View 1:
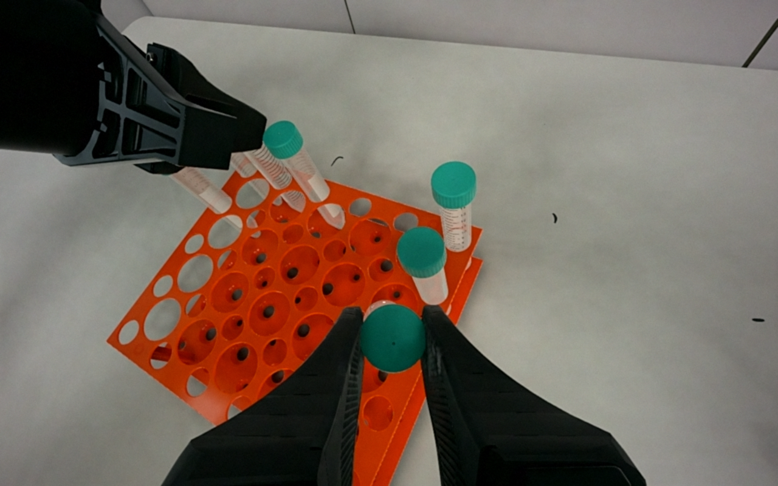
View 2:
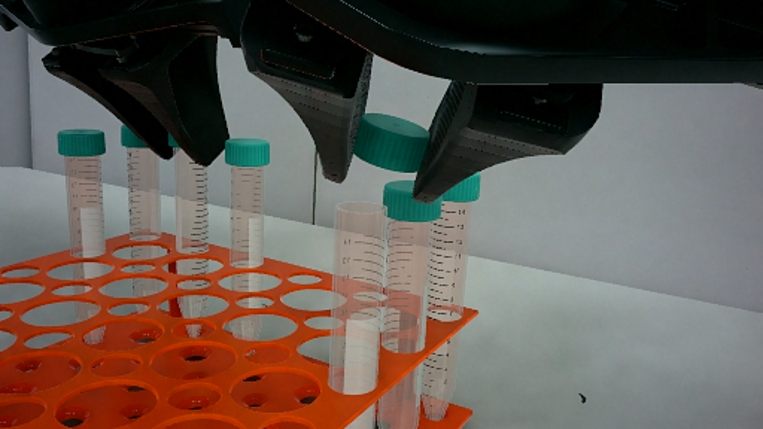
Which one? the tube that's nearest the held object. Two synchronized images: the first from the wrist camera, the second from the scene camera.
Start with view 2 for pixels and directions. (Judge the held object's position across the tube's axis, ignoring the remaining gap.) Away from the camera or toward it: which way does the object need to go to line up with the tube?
away
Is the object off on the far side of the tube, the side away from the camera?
No
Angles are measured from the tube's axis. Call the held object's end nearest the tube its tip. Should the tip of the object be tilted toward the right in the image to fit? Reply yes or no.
yes
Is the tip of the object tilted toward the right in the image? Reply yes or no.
no
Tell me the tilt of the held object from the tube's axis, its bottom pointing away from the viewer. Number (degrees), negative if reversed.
7
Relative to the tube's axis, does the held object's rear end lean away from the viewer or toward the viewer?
Toward
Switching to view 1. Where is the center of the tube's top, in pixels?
(383, 319)
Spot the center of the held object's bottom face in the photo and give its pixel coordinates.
(392, 339)
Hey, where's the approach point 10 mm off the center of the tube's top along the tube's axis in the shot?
(377, 313)
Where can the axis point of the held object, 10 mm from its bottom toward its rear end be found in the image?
(393, 336)
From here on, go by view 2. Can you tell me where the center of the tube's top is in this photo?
(361, 206)
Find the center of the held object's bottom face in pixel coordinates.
(386, 158)
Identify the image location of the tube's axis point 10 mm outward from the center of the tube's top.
(362, 175)
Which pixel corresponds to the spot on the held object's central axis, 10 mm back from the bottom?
(395, 126)
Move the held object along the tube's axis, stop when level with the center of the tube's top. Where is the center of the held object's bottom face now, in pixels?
(383, 217)
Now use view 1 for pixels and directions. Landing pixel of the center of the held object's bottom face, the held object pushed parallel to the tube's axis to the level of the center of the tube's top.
(402, 348)
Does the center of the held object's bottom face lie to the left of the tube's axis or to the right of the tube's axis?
Right
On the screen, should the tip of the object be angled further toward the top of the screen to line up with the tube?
No
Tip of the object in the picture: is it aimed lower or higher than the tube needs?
higher
